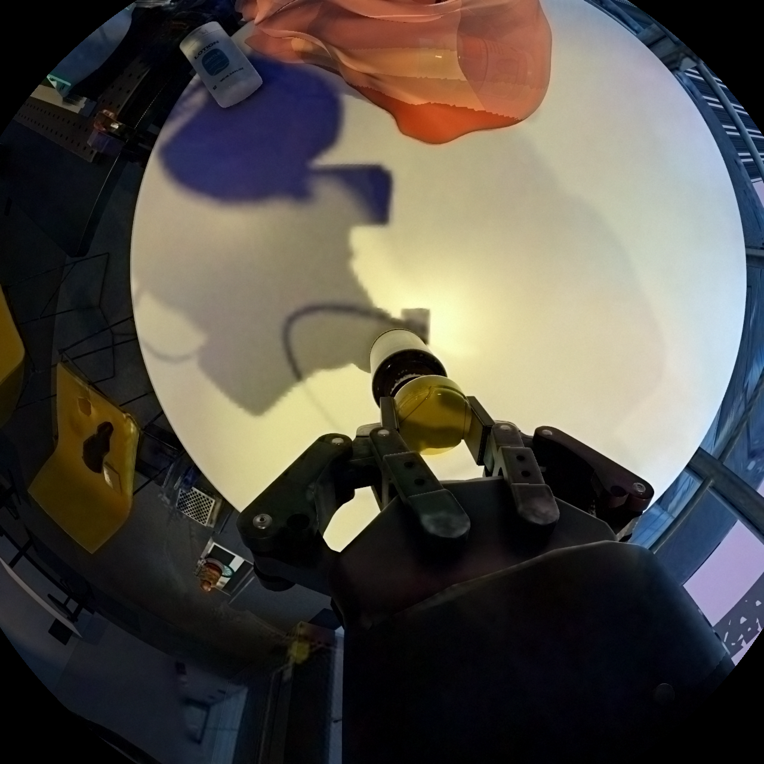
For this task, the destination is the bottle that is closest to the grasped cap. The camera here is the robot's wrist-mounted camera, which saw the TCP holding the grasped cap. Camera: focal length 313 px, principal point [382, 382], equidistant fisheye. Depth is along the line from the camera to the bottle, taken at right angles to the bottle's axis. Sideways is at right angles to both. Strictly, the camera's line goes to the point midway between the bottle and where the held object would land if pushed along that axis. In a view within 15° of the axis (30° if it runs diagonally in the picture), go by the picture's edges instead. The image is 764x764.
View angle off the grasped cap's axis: 36 degrees
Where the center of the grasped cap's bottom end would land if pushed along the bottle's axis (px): [425, 400]
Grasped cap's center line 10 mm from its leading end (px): [432, 419]
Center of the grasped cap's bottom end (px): [428, 408]
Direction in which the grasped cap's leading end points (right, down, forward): [-0.05, -0.49, 0.87]
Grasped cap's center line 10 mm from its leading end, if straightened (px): [432, 416]
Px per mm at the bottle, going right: 1.8

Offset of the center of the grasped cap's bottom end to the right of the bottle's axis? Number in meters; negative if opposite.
+0.0048
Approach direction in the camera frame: [-0.05, -0.34, 0.94]

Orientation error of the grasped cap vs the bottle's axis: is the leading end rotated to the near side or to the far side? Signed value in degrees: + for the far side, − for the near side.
-9

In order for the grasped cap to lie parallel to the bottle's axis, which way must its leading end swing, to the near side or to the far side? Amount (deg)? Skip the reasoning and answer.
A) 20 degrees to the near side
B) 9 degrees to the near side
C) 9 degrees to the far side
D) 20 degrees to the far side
C
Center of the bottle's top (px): [417, 404]

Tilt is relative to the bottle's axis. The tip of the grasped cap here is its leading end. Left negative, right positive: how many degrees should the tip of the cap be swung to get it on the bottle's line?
-3°

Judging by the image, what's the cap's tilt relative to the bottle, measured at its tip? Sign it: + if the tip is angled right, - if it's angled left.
3°
